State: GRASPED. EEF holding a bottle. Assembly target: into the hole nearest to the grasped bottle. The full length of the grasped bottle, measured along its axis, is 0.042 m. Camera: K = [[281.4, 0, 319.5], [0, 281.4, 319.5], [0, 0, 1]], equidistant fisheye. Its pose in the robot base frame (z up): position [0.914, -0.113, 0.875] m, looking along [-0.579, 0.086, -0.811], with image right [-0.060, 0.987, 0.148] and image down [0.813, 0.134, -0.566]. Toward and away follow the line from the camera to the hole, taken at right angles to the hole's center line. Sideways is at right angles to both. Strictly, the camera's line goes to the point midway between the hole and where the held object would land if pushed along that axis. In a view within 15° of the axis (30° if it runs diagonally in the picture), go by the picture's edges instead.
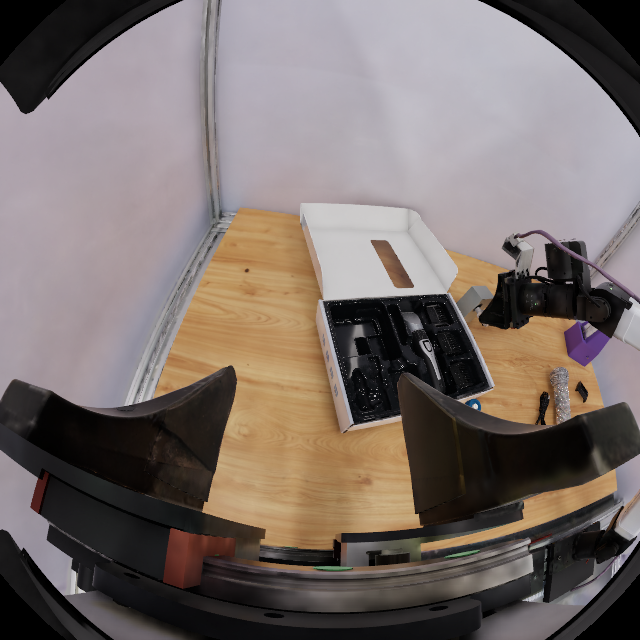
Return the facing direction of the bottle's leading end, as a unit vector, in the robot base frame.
[-0.88, -0.47, -0.03]

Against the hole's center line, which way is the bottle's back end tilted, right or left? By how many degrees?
Right, 3°

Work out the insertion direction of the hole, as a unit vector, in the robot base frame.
[-0.91, -0.42, 0.00]

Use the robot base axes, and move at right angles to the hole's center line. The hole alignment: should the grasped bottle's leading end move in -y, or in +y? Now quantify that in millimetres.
Hard to tell from this view: probably between 1.0 mm -y and 15.0 mm +y. A closer look or another angle would help.
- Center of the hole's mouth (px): (477, 307)
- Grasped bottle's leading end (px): (476, 308)
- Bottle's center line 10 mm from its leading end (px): (479, 312)
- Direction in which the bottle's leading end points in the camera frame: [-0.41, -0.76, 0.50]
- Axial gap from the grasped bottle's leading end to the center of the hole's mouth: 0.7 mm
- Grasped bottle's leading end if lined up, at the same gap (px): (477, 307)
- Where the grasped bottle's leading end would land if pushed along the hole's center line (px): (476, 308)
